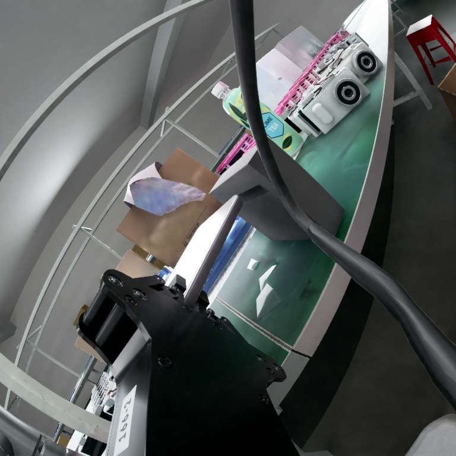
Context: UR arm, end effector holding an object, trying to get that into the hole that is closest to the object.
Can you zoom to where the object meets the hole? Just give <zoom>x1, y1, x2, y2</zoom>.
<zoom>160, 130, 340, 310</zoom>
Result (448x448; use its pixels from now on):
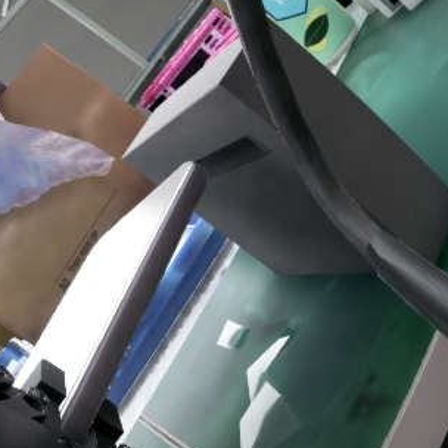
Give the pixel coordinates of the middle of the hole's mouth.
[210, 166]
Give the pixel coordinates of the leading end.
[149, 208]
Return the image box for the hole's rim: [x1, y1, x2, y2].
[168, 136, 268, 188]
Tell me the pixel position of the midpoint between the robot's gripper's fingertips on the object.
[59, 406]
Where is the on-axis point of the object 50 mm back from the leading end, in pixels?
[92, 311]
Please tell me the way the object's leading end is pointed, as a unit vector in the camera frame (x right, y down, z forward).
[0.35, -0.71, 0.61]
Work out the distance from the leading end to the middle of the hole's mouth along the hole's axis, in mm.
29 mm
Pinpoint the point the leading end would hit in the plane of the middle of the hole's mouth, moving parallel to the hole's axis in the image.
[187, 148]
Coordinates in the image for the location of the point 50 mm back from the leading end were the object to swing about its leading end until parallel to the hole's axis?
[77, 320]
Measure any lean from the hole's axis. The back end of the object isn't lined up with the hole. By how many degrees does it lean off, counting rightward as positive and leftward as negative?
+4°
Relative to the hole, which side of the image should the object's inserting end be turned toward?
Right
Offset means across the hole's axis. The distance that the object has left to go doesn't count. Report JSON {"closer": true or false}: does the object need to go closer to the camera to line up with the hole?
{"closer": false}
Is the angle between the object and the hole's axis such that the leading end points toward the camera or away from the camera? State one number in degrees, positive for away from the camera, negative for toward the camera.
+24
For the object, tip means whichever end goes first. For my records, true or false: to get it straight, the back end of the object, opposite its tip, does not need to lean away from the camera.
False
